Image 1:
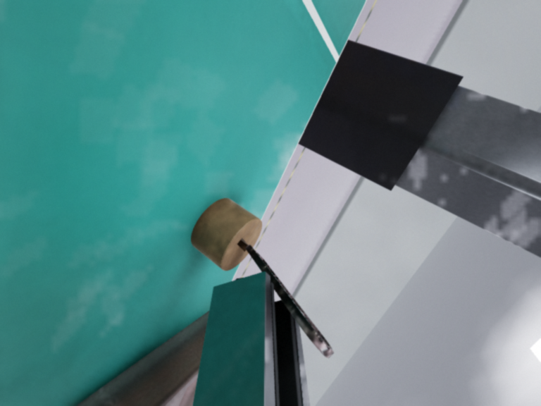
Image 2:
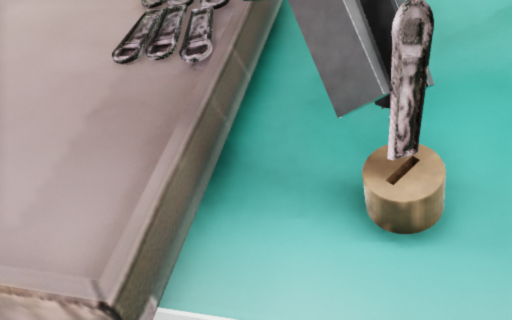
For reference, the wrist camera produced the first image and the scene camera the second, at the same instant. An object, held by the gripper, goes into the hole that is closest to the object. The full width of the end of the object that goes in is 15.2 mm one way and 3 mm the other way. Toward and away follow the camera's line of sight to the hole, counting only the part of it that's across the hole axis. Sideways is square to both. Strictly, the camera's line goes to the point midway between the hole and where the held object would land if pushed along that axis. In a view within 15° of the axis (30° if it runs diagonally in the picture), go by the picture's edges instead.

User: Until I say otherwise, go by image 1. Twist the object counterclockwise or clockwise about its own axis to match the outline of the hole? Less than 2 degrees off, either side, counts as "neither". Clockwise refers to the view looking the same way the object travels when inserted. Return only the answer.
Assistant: neither
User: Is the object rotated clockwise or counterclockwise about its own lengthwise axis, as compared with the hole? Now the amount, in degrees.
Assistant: clockwise, 1 degree
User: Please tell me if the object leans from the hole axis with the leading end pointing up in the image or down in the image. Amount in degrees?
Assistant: up, 12 degrees
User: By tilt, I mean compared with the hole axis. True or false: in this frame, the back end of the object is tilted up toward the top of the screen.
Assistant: False
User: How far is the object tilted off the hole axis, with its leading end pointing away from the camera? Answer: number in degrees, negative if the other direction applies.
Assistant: 29
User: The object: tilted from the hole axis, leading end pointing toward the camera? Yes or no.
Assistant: no
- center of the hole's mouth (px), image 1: (243, 245)
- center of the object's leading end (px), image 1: (254, 253)
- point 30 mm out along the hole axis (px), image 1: (293, 281)
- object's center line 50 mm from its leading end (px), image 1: (318, 339)
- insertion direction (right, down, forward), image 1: [-0.80, -0.50, 0.34]
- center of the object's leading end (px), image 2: (402, 155)
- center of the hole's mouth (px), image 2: (403, 170)
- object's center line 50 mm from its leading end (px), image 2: (414, 17)
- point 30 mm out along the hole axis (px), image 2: (400, 112)
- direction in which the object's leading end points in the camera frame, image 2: [0.01, 0.95, 0.31]
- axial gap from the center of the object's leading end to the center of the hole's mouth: 7.6 mm
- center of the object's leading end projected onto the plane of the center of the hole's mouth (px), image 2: (403, 169)
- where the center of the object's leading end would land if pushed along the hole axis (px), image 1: (243, 245)
